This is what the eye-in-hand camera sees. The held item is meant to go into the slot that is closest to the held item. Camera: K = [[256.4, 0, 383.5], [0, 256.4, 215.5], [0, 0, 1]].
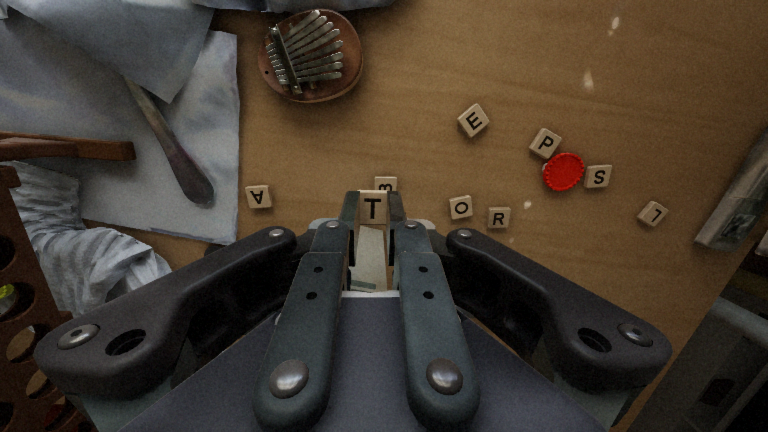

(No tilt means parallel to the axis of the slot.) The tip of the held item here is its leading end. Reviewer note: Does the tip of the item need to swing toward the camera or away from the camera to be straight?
The tip needs to swing 3° away from the camera.
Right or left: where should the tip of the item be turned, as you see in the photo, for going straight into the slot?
left
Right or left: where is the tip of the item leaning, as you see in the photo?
right
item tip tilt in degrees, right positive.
12
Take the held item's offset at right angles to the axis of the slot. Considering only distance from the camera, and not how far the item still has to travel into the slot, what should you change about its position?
Move it closer to the camera
